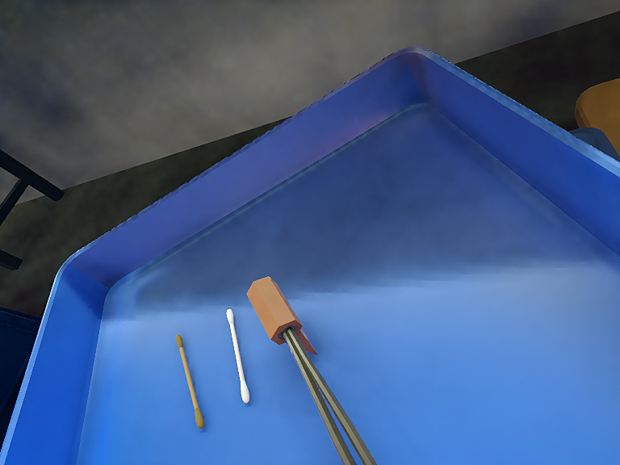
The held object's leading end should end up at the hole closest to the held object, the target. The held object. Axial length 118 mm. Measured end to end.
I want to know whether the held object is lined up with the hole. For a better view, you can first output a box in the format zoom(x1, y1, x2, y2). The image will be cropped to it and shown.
zoom(240, 280, 340, 380)
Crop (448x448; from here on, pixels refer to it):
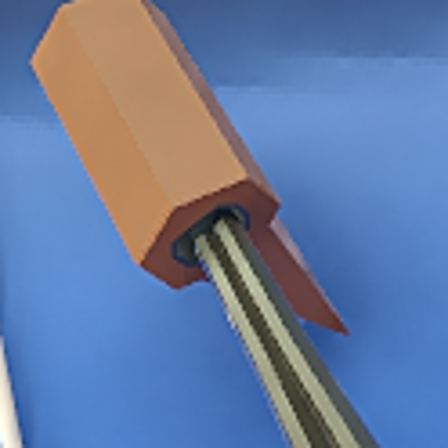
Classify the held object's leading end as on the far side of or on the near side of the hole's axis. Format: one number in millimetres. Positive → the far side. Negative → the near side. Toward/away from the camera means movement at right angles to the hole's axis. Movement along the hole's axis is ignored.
-0.3
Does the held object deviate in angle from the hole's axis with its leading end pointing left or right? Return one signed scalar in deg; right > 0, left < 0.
1
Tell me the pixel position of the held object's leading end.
(218, 237)
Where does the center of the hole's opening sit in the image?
(211, 235)
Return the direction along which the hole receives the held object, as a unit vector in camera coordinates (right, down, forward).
[-0.47, -0.56, 0.68]
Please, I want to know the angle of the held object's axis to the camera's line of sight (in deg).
54
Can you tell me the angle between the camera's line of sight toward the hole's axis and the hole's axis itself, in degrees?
58
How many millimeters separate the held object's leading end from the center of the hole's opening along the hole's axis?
1.0 mm
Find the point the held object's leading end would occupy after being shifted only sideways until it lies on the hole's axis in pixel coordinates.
(214, 241)
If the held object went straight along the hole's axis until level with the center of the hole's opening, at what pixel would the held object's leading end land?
(214, 231)
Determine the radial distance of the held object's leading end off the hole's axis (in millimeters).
0.7
